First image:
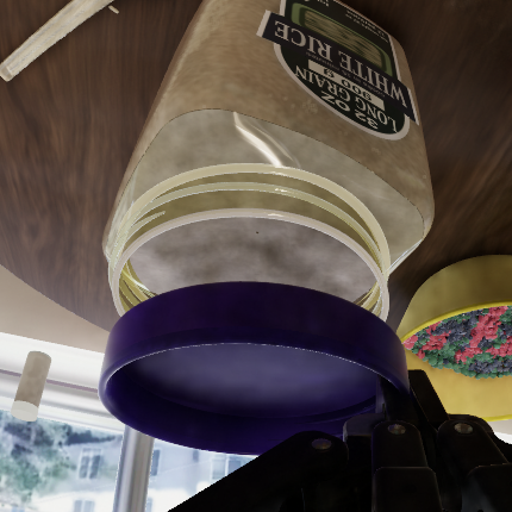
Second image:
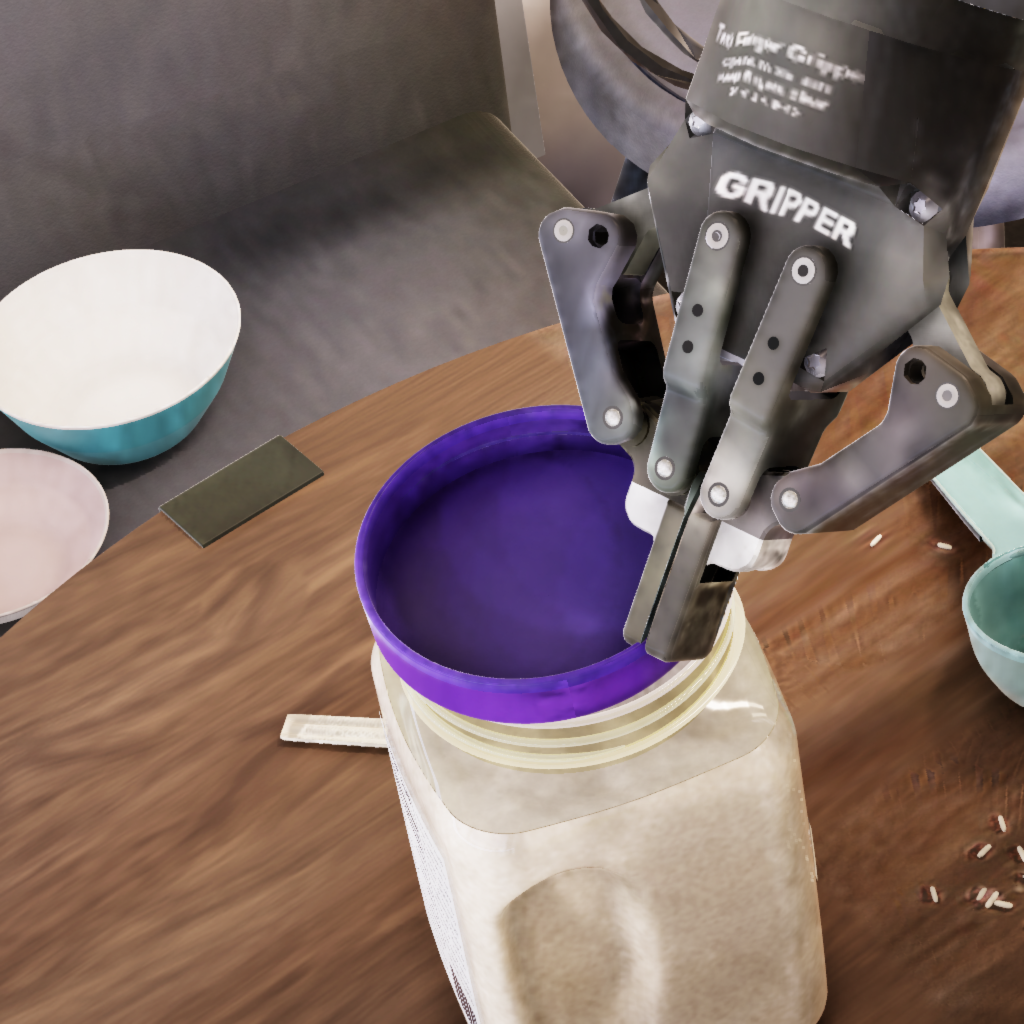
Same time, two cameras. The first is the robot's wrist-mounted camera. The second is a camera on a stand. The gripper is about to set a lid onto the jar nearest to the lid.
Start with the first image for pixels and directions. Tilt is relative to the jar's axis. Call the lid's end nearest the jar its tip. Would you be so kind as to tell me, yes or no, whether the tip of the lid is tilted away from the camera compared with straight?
No
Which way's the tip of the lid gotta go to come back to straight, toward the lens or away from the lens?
Away
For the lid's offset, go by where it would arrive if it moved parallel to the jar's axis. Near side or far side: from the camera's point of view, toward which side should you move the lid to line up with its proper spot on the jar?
Near side
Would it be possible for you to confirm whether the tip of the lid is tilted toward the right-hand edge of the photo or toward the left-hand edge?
It is tilted toward the left-hand edge.
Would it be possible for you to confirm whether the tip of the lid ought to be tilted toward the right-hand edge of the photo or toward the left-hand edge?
It ought to be tilted toward the right-hand edge.
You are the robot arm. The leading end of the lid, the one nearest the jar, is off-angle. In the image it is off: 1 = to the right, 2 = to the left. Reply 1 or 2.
2
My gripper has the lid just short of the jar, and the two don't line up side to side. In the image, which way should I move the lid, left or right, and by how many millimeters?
Left, 4.1 mm
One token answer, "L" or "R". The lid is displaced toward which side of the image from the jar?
R
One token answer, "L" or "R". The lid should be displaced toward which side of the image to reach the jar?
L
